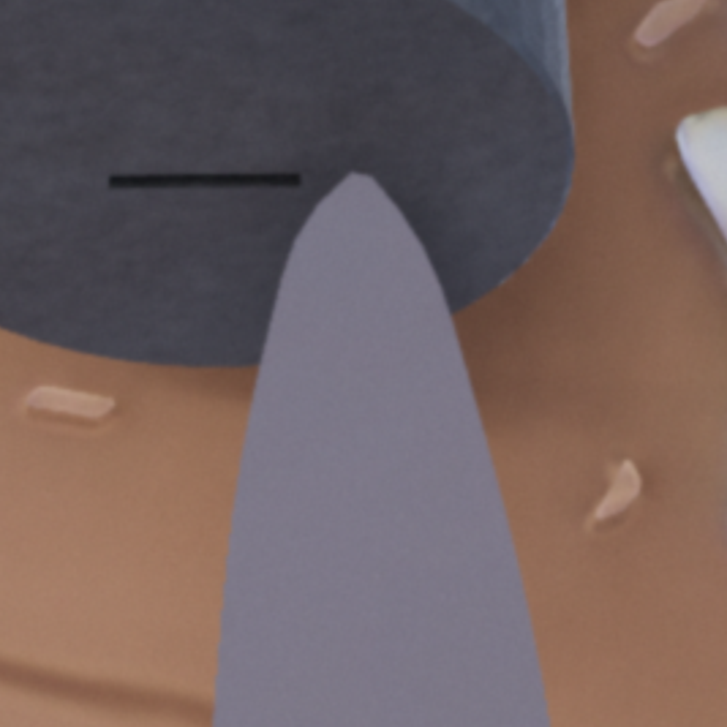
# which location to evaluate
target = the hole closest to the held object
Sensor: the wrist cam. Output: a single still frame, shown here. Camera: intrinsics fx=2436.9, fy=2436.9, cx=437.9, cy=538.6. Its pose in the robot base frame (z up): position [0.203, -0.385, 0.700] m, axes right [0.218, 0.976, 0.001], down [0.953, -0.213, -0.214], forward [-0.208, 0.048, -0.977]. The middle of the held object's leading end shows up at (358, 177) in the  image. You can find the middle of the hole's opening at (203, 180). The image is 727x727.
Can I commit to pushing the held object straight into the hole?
Not yet. Swing the held object's rear end 21° away from the camera, pivoting on its leading end. Move the held object 13 mm left and 9 mm away from the camera. Then push it straight in.
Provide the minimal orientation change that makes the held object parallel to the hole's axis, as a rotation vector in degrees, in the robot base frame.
[4, 20, -1]
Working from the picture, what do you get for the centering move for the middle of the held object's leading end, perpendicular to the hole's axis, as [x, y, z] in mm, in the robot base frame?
[-0.4, -13.6, -8.3]
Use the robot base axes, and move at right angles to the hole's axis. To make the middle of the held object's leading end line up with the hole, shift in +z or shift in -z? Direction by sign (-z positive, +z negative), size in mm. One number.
+8
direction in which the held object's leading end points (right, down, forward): [-0.04, -0.67, 0.74]
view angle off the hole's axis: 55°
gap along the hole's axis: 6 mm
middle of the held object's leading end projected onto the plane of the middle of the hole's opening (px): (357, 115)
